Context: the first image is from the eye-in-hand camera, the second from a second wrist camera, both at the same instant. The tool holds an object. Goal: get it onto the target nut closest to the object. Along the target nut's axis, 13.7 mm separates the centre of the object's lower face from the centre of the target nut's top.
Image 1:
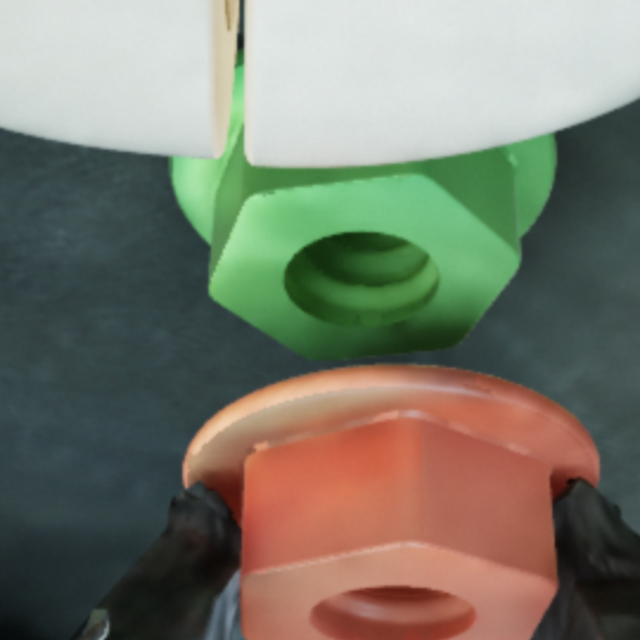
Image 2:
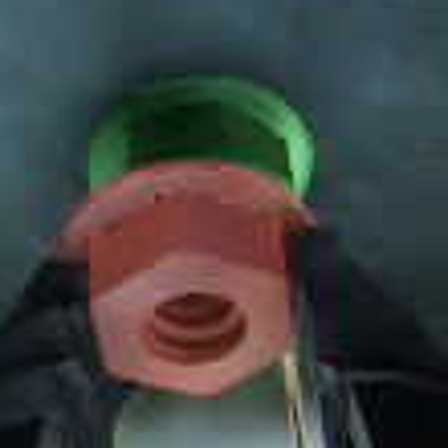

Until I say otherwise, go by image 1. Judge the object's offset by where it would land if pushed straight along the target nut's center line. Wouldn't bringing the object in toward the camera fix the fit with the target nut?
Yes
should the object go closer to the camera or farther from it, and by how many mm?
closer to the camera, 8 mm
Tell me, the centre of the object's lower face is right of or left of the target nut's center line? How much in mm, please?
right, 2 mm
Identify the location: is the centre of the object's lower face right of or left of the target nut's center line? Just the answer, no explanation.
right
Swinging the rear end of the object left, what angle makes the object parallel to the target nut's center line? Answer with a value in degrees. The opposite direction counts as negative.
0
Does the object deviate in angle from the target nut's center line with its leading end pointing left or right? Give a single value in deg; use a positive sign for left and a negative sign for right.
0
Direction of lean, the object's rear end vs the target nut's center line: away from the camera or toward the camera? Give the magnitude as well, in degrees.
away, 1°
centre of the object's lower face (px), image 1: (390, 469)
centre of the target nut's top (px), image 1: (361, 283)
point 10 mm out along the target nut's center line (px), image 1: (361, 383)
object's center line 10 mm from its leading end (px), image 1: (392, 580)
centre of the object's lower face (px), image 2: (186, 254)
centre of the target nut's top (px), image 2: (207, 219)
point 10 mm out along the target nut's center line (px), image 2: (213, 270)
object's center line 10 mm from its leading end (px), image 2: (192, 311)
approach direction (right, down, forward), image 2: [-0.13, -0.58, 0.81]
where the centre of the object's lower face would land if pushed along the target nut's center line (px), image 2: (179, 183)
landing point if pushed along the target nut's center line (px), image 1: (388, 335)
